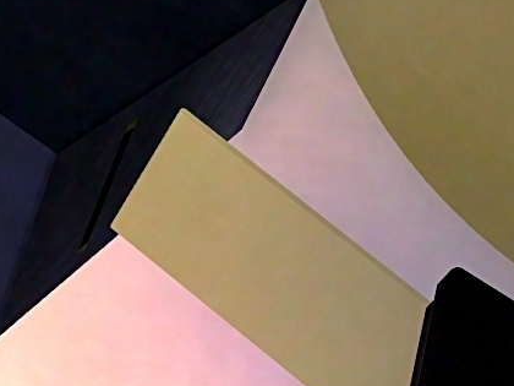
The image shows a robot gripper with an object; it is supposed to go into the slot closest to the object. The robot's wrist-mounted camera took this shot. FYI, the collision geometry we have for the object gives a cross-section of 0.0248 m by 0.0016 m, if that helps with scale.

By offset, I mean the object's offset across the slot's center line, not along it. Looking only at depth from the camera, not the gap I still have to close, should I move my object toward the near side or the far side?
Toward the far side.
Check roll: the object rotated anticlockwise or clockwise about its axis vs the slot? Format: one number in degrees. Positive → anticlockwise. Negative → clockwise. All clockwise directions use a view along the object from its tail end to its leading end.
-6
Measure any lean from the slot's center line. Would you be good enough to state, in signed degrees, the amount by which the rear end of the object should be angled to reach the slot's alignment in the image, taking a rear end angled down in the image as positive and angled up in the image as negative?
-4°
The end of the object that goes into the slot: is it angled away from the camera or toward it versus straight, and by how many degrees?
Toward the camera, 3°
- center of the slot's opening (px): (105, 191)
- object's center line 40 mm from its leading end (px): (349, 333)
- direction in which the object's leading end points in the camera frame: [-0.77, -0.63, 0.11]
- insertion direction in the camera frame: [-0.81, -0.57, 0.17]
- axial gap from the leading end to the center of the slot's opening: 5.3 mm
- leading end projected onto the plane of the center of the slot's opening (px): (117, 151)
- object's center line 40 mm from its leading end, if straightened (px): (361, 318)
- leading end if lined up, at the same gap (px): (130, 209)
